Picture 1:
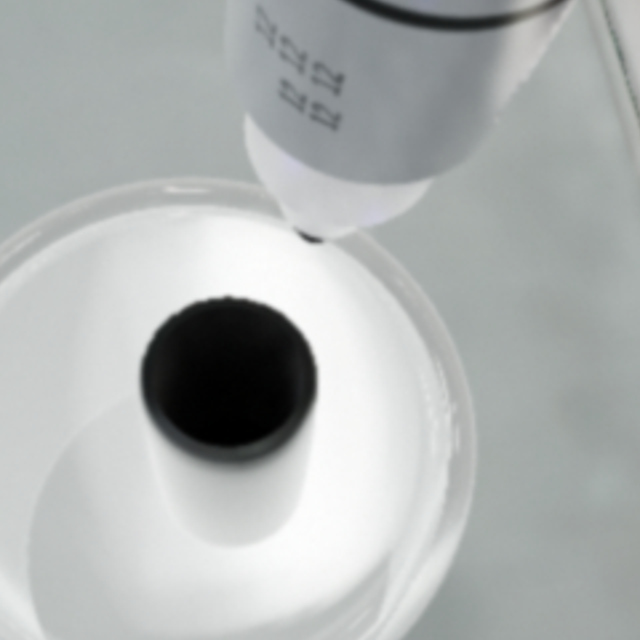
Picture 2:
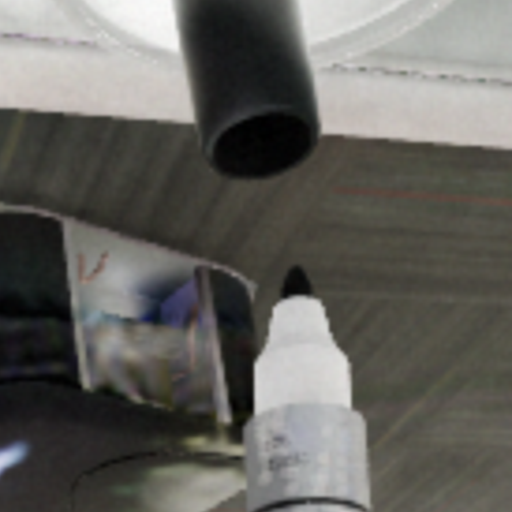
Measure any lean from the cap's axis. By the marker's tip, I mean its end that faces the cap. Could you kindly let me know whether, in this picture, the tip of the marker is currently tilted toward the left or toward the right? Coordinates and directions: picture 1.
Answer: The tip is tilted toward the left.

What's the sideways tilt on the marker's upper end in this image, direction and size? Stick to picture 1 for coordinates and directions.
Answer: Right, 4°

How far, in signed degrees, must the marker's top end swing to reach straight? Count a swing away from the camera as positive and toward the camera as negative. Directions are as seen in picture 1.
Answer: +5°

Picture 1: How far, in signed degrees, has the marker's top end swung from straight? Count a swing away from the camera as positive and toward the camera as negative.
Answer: -5°

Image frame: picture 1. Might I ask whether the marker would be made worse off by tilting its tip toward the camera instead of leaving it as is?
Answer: No

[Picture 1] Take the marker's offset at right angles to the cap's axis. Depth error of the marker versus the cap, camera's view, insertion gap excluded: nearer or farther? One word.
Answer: farther

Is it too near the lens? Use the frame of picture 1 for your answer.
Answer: No

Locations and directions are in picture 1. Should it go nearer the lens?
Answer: Yes

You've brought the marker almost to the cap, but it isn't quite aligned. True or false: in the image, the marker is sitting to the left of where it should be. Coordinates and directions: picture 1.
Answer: False
